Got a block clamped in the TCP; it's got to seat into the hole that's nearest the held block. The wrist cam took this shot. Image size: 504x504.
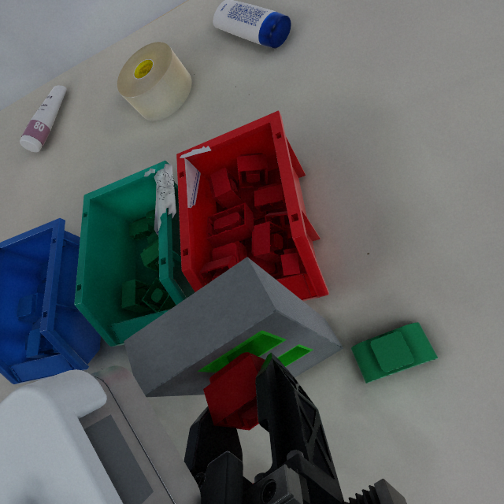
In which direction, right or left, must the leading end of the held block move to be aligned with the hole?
right
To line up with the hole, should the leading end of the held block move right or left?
right
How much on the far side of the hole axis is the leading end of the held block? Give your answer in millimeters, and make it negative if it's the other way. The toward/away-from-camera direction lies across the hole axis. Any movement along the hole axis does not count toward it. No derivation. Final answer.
-1.2
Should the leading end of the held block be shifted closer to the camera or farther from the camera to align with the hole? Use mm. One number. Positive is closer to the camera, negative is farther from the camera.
-1.2
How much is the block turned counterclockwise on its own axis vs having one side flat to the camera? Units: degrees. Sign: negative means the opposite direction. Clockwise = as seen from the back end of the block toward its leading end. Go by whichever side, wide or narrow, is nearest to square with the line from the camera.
26
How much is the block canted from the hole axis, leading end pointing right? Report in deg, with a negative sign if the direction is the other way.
2
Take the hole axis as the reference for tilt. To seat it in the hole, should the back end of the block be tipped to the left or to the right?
right
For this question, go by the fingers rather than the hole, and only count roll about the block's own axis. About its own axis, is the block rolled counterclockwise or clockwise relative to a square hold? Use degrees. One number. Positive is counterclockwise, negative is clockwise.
-3
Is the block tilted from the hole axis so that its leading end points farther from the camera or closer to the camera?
farther
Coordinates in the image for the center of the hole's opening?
(245, 354)
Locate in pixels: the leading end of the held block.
(240, 370)
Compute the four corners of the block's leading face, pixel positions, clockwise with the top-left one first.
(206, 379), (245, 350), (271, 361), (235, 387)
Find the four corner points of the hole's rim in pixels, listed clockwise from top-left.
(202, 369), (259, 332), (282, 340), (233, 372)
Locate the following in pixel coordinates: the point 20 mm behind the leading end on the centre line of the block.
(253, 405)
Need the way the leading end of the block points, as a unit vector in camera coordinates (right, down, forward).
[-0.37, -0.65, 0.67]
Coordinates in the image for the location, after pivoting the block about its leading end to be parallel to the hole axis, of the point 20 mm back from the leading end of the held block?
(256, 406)
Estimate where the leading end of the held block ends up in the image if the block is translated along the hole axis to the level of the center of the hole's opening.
(234, 358)
